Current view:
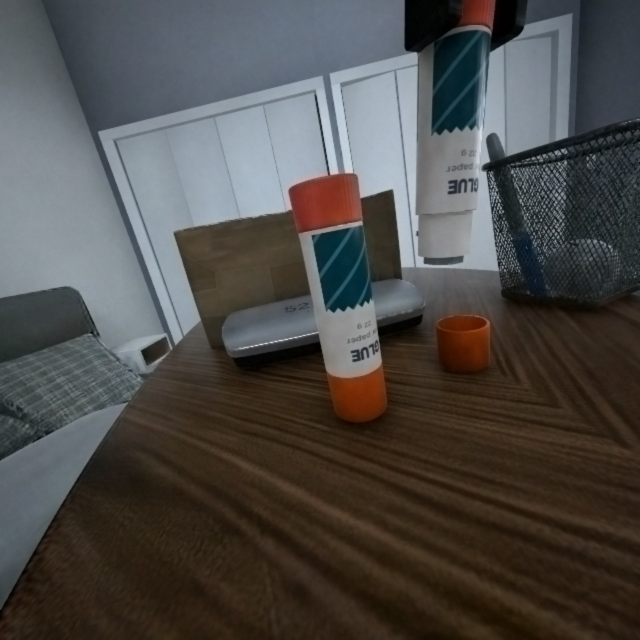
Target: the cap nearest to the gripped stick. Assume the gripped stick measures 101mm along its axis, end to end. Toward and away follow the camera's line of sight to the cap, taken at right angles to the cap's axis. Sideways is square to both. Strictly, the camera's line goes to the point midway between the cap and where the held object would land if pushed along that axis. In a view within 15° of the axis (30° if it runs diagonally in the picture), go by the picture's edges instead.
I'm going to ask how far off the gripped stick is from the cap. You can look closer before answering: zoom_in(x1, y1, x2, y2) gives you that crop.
zoom_in(250, 20, 630, 400)
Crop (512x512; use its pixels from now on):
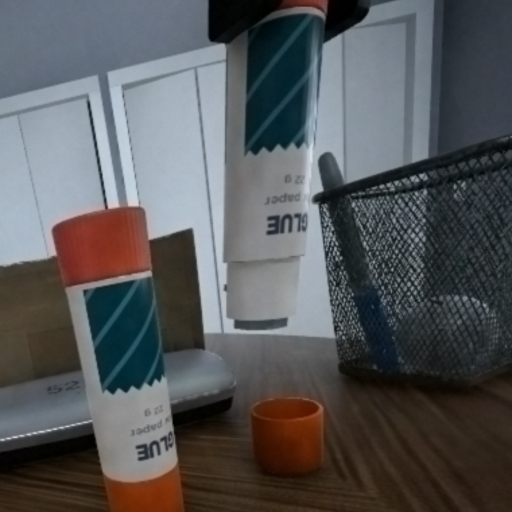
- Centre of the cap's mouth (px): (284, 408)
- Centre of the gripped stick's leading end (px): (259, 325)
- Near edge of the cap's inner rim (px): (286, 419)
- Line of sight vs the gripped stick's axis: 80°
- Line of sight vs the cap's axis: 69°
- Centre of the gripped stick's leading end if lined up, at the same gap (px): (280, 319)
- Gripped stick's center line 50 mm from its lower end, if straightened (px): (250, 174)
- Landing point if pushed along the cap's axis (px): (264, 415)
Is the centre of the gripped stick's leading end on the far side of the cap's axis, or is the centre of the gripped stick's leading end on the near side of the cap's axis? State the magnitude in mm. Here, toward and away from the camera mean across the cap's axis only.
Near side, 7.3 mm
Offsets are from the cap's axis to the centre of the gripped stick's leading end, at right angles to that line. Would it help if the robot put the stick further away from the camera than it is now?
Yes
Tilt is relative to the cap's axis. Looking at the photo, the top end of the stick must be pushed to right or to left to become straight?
left
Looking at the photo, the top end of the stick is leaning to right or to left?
right
